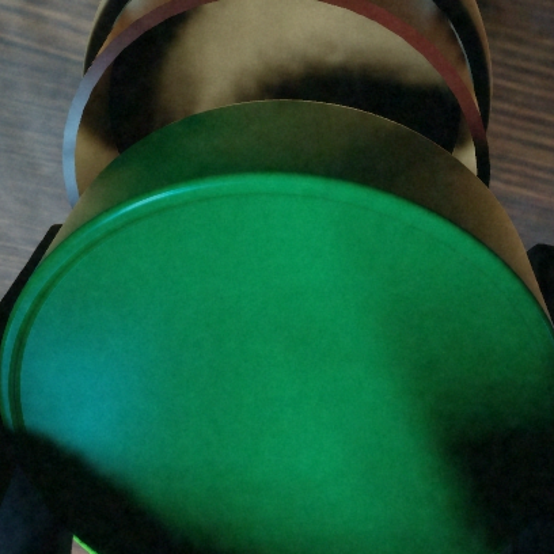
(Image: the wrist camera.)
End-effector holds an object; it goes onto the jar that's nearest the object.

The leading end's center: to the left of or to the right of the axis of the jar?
Right

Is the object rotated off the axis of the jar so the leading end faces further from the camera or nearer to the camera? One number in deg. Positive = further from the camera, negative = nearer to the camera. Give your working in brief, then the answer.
If it were straight, the object would be seen about 44° from end-on
It's seen about 35° from end-on
Its back end leans 44 - 35 = 9° nearer to the camera, so its leading end points further from the camera
=> 9

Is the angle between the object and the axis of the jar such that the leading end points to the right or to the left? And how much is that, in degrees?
Right, 1°

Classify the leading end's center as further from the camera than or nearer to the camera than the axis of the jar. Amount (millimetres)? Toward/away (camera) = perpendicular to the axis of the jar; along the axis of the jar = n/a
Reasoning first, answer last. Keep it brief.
Leading end at [284, 334], jar at [269, 196]
Gap along the axis ≈ 13.6 mm
Pushed straight on, it lands at [290, 272]
Its miss has a component of 72.8 px further from the camera
Scale that way ≈ 5.53 px/mm
Offset = 72.8 / 5.53 = 13.2 mm
=> Further, 13.2 mm
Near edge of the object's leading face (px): [314, 100]
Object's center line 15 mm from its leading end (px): [277, 405]
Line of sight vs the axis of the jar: 34°
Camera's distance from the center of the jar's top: 10.7 cm
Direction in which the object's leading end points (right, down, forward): [0.11, -0.52, 0.85]
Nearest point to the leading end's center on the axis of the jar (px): [261, 256]
